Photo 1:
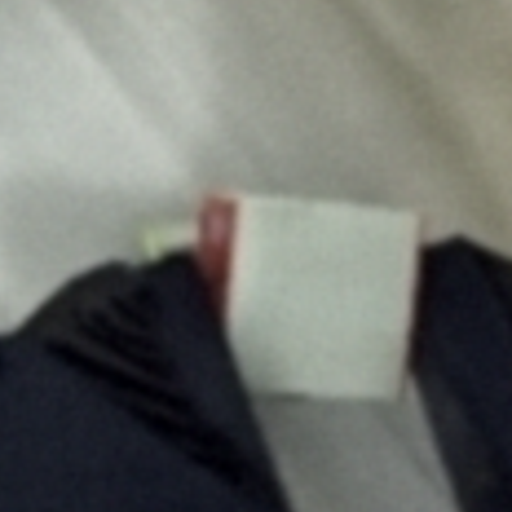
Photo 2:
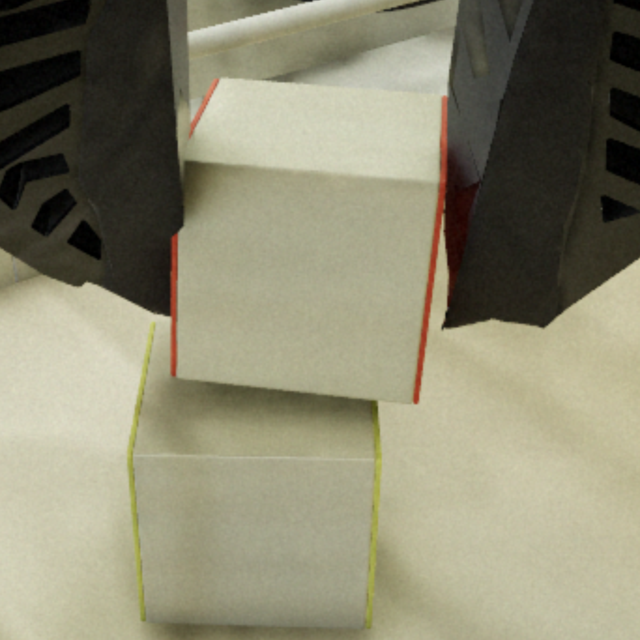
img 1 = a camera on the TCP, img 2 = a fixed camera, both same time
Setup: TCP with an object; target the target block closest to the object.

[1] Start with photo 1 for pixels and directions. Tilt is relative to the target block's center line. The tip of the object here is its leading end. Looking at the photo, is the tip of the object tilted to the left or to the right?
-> To the left.

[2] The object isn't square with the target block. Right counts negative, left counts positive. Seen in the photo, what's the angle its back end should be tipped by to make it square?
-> 3°
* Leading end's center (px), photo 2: (304, 333)
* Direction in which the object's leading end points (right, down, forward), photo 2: [-0.02, 0.87, 0.50]

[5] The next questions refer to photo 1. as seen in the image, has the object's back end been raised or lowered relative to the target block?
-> it's been raised.

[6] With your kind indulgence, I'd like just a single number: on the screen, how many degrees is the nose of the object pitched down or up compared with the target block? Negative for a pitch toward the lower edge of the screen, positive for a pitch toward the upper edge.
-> -4°
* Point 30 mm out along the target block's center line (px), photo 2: (255, 171)
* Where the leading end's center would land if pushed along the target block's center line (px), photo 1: (276, 279)
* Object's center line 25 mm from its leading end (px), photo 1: (316, 299)

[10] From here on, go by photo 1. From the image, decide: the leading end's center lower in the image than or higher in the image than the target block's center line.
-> Higher
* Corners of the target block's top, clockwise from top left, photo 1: (156, 243), (327, 239), (325, 398), (156, 405)
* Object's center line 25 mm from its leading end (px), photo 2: (317, 154)
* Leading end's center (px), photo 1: (279, 282)
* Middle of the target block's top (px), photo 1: (242, 322)

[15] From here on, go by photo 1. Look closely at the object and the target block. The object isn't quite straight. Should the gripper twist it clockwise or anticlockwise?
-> anticlockwise

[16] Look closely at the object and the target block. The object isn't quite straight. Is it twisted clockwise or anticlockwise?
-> clockwise

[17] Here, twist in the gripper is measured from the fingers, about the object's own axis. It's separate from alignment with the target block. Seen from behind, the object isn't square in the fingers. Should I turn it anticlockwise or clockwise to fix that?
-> anticlockwise
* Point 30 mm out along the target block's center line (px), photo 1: (272, 363)

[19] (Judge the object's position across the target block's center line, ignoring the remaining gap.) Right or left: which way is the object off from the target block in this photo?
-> It's off to the right.

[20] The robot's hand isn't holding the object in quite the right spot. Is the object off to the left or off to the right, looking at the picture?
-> It's off to the right.
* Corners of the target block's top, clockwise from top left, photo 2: (150, 318), (371, 321), (383, 459), (124, 454)
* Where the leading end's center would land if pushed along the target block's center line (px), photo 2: (304, 349)
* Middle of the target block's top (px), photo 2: (256, 383)
